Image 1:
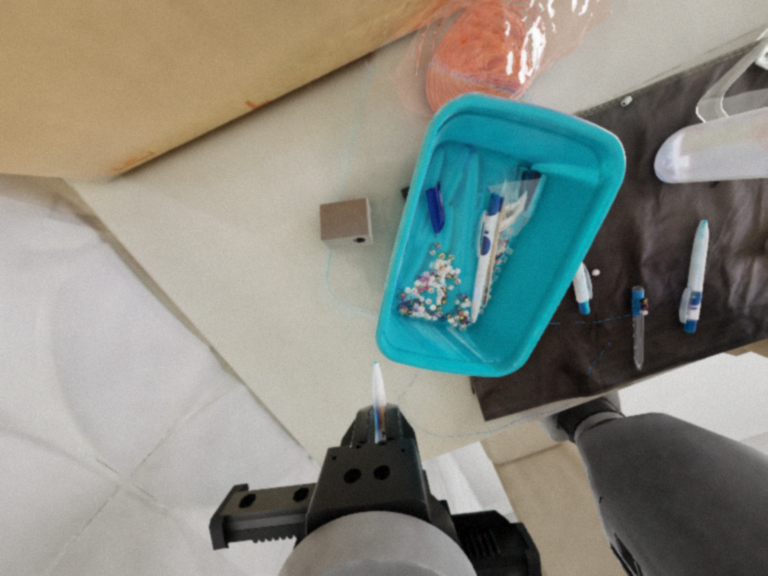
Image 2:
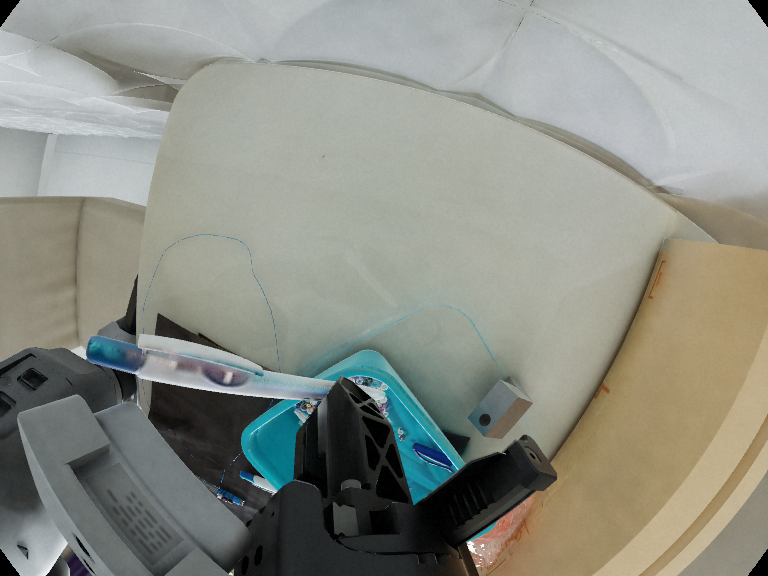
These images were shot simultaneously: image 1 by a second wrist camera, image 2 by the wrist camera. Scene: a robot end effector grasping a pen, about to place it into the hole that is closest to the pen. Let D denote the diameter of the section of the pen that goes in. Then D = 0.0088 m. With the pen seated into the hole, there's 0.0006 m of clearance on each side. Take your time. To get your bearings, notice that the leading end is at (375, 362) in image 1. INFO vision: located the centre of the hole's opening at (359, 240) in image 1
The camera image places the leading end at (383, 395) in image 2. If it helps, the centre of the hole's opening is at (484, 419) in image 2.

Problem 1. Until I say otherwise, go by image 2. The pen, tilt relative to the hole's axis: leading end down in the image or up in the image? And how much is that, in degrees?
up, 8 deg

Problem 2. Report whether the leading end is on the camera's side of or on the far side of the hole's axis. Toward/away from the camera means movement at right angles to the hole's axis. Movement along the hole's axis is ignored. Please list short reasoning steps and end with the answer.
Image 2: leading end at (383, 395), hole at (484, 419)
Image 1: leading end at (375, 362), hole at (359, 240)
Let g be the gap along the axis, d the offset away from image 2's camera, and s the offset downward in image 2
s ≈ 0.3 mm
In image 2 it looks 55.8 mm out along the axis: 0.49 g + 0.87 d = 55.8
In image 1 it looks 93.8 mm out along the axis: 0.92 g + 0.3 d - 0.27 s = 93.8
Solving: g = 99.4 mm, d = 8.2 mm
=> far side

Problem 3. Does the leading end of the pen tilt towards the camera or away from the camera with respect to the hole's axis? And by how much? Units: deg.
away, 9 deg
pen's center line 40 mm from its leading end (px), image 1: (380, 420)
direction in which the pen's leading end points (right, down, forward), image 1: [-0.10, -0.91, 0.40]
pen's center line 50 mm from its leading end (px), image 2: (311, 389)
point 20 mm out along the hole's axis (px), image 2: (471, 417)
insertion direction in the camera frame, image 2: [0.71, 0.42, 0.57]
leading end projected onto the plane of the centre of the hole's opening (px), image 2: (475, 418)
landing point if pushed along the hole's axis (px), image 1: (366, 242)
